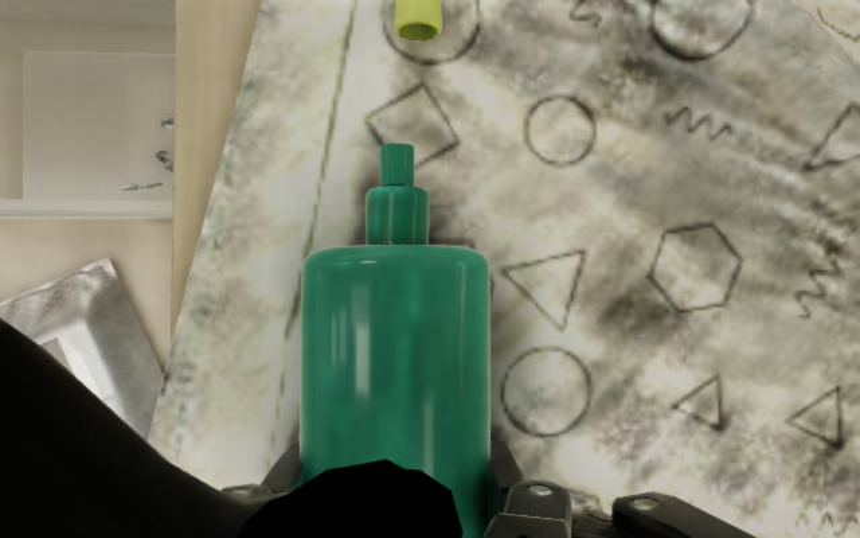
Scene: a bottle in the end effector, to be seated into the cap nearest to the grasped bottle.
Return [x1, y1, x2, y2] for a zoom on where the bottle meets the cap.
[230, 0, 570, 340]
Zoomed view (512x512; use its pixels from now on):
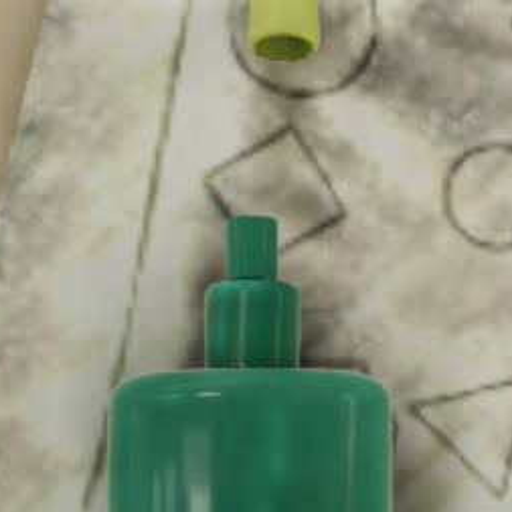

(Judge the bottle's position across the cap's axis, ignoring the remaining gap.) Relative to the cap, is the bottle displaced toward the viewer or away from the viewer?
Away from the viewer

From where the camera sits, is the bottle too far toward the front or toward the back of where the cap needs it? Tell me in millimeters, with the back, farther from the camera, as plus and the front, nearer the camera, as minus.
+2 mm
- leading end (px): (252,221)
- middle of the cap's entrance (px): (283,48)
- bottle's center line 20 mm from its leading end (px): (252,341)
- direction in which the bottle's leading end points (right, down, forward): [0.00, -1.00, 0.02]
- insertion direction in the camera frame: [0.01, -1.00, 0.01]
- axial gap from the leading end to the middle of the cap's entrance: 29 mm
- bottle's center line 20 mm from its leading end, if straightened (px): (251,341)
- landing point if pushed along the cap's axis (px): (253,51)
